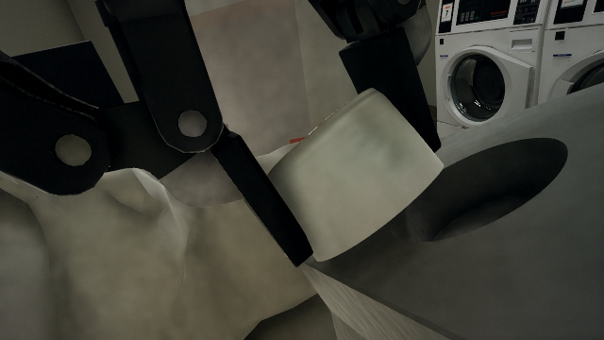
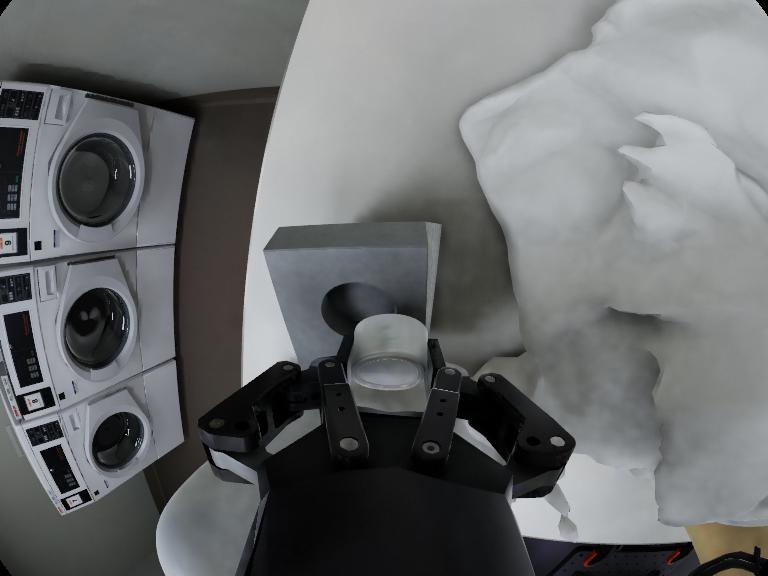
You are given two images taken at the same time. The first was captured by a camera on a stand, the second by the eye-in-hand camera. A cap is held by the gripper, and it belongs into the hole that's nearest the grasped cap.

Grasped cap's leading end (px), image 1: (376, 213)
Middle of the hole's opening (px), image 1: (462, 187)
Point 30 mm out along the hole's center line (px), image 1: (399, 94)
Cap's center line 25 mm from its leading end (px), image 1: (322, 146)
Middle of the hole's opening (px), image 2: (358, 313)
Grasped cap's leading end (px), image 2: (391, 336)
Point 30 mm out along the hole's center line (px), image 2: (352, 351)
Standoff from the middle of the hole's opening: 5.7 mm
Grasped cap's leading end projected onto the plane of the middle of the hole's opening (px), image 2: (391, 329)
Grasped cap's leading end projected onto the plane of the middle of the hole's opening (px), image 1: (387, 229)
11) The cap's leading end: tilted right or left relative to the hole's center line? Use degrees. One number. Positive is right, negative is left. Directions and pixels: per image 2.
-1
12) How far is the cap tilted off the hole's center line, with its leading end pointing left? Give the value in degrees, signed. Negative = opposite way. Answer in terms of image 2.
1
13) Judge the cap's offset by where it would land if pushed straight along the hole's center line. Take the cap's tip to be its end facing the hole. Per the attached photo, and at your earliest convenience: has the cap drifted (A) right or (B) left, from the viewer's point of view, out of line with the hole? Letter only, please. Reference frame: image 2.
A
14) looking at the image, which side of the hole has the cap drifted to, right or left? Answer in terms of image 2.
right
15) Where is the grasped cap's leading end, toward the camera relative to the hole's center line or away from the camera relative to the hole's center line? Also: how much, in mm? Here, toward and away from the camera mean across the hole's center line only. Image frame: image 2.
Away, 10.4 mm
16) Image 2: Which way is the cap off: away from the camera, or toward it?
away
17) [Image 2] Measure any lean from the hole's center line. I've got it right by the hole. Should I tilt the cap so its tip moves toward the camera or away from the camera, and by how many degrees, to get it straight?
Tip away from the camera, 9°
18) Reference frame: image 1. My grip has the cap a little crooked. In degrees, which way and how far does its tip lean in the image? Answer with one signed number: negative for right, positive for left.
-5°
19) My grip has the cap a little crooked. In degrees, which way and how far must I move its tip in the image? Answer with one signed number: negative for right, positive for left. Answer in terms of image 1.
5°
